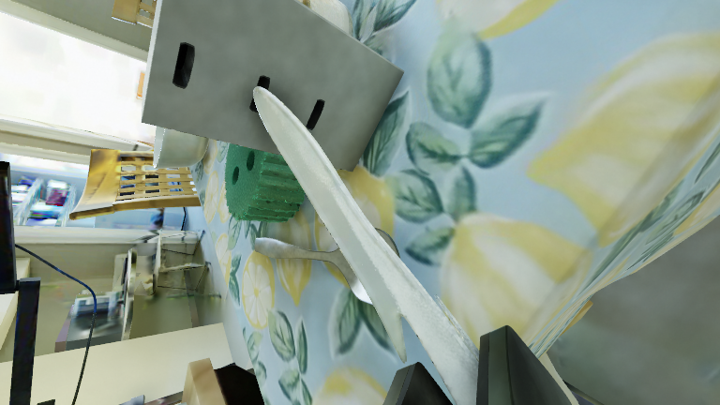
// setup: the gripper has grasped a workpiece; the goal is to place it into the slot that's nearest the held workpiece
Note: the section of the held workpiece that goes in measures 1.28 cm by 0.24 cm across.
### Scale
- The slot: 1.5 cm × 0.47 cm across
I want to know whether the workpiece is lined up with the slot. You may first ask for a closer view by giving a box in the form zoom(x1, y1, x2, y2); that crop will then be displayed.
zoom(170, 40, 310, 180)
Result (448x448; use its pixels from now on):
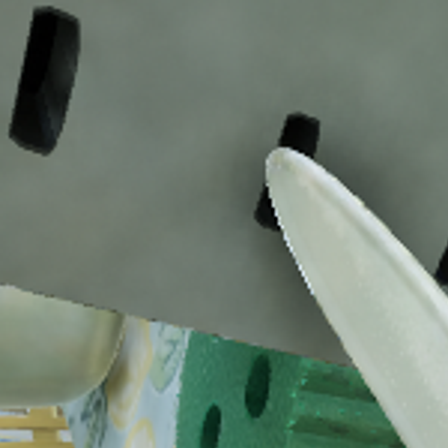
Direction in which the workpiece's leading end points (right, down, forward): [-0.56, -0.75, 0.35]

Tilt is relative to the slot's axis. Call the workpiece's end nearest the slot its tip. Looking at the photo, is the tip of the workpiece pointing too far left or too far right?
It's pointing too far left.

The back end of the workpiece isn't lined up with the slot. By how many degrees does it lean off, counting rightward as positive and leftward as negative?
+6.9°
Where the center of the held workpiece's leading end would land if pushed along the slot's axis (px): (264, 143)
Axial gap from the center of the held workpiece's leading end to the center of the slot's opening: 4.4 mm

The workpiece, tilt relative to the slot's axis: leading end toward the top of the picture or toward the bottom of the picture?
Up

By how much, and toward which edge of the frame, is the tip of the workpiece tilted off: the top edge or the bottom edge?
17.4° toward the top edge
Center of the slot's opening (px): (288, 173)

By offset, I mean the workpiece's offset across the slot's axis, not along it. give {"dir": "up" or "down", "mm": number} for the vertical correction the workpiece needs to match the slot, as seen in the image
{"dir": "down", "mm": 4.4}

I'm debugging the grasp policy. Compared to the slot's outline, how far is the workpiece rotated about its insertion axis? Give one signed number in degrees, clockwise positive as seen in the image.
7.5°

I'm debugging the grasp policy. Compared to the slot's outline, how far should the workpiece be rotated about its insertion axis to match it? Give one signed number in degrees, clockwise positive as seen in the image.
-7.5°
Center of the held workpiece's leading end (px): (272, 155)
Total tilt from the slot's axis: 18.8°
